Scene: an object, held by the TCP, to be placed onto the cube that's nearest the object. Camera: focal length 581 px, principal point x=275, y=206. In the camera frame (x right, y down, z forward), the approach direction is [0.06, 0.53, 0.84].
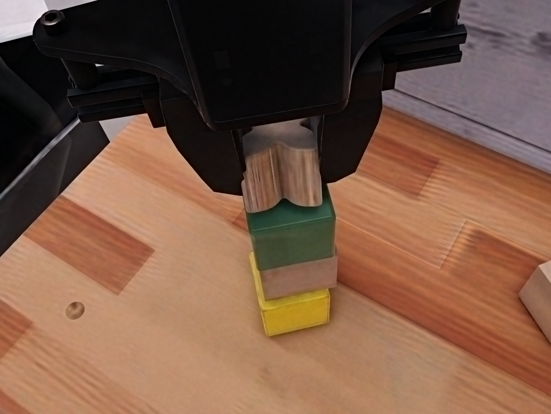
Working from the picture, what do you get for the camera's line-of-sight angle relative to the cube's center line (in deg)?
34°
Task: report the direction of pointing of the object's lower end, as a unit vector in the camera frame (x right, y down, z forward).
[0.09, 0.67, 0.74]
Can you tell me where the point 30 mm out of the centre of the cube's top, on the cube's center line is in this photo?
x=279, y=130
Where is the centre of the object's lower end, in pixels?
x=282, y=183
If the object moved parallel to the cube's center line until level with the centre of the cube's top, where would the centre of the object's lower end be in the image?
x=283, y=189
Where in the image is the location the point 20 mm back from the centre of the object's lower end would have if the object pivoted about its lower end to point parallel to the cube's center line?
x=279, y=145
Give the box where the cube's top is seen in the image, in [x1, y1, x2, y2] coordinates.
[236, 147, 337, 234]
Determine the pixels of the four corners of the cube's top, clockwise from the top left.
x=236, y=162, x=317, y=147, x=337, y=217, x=249, y=234
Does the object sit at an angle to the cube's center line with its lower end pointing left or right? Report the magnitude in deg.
Right, 1°
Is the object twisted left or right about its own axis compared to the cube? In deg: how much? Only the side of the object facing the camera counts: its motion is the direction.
Left, 7°
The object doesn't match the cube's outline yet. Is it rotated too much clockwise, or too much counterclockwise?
It's rotated too much clockwise.
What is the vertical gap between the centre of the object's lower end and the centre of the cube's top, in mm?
3.6 mm
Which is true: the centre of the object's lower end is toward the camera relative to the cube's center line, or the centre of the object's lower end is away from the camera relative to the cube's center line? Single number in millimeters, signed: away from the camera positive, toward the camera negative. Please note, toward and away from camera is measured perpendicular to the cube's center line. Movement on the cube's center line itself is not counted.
-0.1
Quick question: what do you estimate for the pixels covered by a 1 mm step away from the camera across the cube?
2.5
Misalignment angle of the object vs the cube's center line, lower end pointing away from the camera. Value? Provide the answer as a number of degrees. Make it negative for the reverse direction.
-10
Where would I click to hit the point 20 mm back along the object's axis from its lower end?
x=277, y=136
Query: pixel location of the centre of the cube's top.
x=284, y=188
